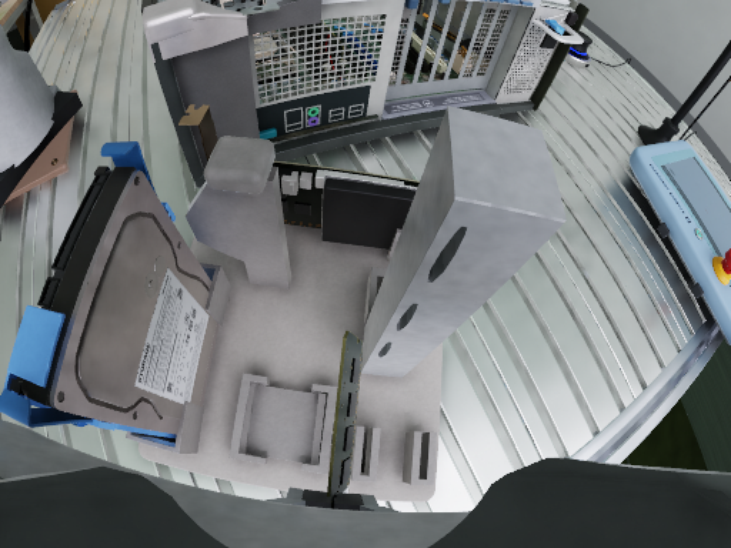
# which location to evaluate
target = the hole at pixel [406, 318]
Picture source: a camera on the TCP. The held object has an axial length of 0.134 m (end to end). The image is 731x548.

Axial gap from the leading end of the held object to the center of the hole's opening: 11.3 mm
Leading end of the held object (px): [354, 336]
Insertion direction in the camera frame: [0.09, -0.89, 0.45]
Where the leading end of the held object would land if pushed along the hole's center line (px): [357, 308]
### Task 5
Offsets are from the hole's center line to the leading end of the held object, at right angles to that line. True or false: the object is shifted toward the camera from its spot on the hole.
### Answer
True
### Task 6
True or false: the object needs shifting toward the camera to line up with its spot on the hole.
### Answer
False
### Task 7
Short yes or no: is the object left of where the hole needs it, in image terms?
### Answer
Yes
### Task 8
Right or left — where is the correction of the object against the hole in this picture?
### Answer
Right
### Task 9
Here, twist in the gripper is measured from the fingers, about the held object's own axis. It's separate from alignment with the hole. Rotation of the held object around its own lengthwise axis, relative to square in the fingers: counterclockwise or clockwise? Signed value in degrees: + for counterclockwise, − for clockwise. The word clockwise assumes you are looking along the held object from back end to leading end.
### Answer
16
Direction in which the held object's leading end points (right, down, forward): [0.10, -0.95, 0.30]
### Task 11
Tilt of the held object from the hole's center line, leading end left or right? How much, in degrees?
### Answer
Right, 1°
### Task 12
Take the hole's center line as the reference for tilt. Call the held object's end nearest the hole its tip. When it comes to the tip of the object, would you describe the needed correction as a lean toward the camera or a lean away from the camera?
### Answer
Away
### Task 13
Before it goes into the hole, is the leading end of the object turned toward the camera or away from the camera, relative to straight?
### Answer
toward
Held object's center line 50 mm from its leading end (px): [341, 466]
